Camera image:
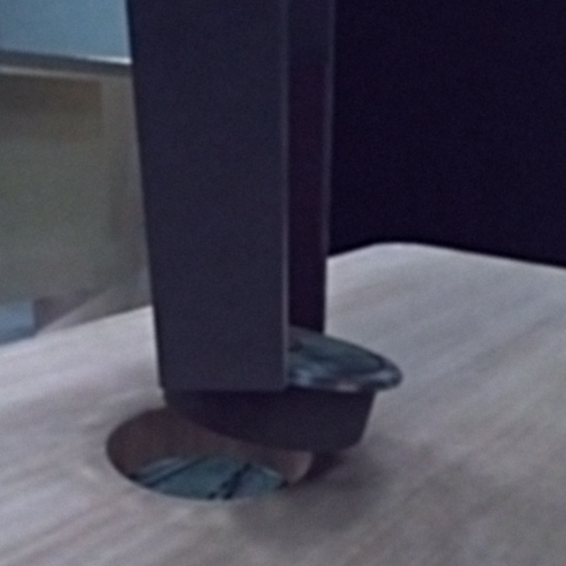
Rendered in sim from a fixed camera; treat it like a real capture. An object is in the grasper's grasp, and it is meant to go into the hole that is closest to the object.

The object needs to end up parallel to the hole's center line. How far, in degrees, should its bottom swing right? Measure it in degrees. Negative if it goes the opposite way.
8

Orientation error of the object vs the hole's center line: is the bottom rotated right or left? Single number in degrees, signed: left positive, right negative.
8

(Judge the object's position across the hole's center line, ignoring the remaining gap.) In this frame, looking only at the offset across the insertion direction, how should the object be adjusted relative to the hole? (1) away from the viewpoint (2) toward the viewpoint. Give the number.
1

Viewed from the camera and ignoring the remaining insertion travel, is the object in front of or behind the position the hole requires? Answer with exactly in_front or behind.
in_front

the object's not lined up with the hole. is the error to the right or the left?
to the right

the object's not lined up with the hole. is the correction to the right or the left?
to the left

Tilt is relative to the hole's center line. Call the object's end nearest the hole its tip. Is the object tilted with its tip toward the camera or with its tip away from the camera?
It's tilted 8° with its tip toward the camera.

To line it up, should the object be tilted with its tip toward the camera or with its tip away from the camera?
Tilt it 8° with its tip away from the camera.
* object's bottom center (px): (262, 411)
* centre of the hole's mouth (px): (209, 443)
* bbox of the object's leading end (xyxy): [162, 379, 362, 453]
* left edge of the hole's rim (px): (107, 437)
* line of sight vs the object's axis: 73 deg
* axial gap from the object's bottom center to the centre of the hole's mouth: 9.3 mm
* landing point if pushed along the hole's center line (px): (259, 450)
